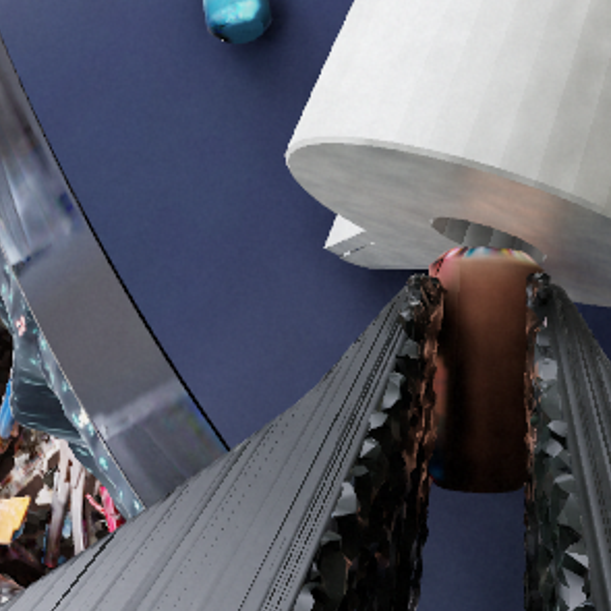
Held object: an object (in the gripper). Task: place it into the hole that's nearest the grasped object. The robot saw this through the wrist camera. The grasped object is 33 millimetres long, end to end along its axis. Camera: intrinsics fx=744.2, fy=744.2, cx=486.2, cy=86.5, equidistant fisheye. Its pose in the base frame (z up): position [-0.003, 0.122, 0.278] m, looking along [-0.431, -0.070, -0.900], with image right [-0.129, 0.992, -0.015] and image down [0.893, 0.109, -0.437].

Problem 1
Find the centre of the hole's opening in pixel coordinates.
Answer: (487, 241)
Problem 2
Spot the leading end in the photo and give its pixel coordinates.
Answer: (487, 253)
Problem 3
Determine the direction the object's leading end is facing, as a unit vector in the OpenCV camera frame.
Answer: [0.04, -0.93, 0.37]
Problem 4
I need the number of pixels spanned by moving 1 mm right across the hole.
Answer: 7.0
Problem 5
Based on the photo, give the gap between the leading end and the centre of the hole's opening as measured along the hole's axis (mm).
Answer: 2.0 mm
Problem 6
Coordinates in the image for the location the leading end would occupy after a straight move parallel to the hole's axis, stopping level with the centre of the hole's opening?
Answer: (491, 240)
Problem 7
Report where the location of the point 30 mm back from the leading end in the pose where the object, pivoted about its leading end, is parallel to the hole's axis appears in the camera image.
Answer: (418, 456)
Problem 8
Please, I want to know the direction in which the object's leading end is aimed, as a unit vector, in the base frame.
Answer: [-0.99, -0.08, 0.07]
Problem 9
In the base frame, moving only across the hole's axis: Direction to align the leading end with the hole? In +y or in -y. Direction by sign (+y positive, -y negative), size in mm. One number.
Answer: -0.6
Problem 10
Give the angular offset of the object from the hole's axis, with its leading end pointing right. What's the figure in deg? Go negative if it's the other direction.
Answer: -15
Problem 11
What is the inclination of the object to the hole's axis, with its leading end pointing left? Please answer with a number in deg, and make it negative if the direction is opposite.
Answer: 15
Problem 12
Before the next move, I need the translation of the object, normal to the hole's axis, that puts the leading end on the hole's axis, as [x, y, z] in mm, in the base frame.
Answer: [-0.1, -0.6, -1.6]
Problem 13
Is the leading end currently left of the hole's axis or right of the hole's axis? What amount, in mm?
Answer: Right, 0.5 mm
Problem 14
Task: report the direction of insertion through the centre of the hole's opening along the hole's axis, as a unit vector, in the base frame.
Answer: [-0.98, 0.18, 0.00]
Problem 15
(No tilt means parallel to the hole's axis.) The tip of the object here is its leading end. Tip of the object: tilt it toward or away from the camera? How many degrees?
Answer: Away, 3°
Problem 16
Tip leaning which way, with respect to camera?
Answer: Toward the camera.
